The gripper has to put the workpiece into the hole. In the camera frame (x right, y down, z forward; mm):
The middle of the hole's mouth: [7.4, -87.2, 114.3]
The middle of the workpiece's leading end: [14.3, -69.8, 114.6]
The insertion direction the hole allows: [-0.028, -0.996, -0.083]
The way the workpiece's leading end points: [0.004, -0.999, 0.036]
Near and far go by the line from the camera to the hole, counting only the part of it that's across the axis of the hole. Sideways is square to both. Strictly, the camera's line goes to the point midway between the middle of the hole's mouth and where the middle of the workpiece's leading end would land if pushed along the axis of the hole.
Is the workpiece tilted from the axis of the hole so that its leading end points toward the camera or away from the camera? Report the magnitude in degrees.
7 degrees away
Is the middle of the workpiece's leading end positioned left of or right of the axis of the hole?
right
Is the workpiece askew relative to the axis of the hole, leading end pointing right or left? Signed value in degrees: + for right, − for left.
1
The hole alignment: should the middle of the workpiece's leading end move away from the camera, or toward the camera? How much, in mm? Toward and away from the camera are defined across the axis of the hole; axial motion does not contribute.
0.5 mm away
